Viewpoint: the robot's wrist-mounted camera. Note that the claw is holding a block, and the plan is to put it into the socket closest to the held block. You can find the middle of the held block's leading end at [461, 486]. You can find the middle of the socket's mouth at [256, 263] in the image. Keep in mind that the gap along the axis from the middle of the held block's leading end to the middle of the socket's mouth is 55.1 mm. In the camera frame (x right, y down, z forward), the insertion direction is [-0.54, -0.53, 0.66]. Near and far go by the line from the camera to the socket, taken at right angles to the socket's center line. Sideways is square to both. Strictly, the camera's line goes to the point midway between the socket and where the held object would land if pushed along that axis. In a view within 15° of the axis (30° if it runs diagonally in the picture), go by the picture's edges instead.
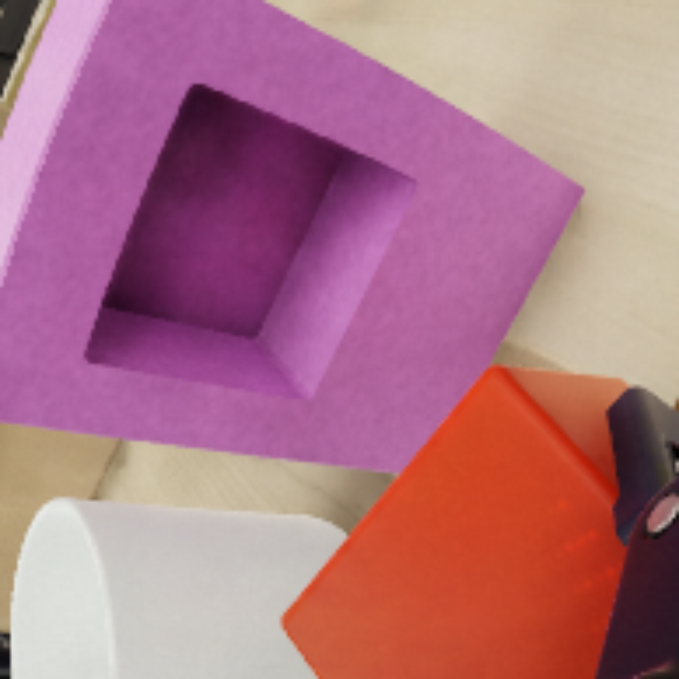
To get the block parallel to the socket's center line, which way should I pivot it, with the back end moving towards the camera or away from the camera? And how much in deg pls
18° towards
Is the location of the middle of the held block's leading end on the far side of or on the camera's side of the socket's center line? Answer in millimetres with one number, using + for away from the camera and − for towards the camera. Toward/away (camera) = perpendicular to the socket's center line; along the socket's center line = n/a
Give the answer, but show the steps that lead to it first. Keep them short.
Leading end at [461, 486], socket at [256, 263]
Gap along the axis ≈ 55.1 mm
Pushed straight in, it lands at [306, 331]
Its miss has a component of 83.5 px away from the camera
Scale that way ≈ 4.01 px/mm
Offset = 83.5 / 4.01 = 20.8 mm
Final answer: 20.8
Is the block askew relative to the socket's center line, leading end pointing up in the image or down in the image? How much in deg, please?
4° up
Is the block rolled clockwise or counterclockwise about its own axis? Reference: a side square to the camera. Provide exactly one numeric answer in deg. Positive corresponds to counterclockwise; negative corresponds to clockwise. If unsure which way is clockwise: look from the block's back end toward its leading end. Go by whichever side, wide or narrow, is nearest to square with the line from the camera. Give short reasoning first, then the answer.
Across its leading end, its midline runs from [372, 586] to [566, 365]
Square to the camera, that would run from [340, 589] to [581, 380]
So it's rolled about 25° counterclockwise
Final answer: 25
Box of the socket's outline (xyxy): [79, 80, 421, 403]
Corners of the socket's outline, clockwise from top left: [192, 80], [421, 181], [309, 403], [79, 361]
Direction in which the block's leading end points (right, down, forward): [-0.60, -0.70, 0.39]
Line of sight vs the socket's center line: 33°
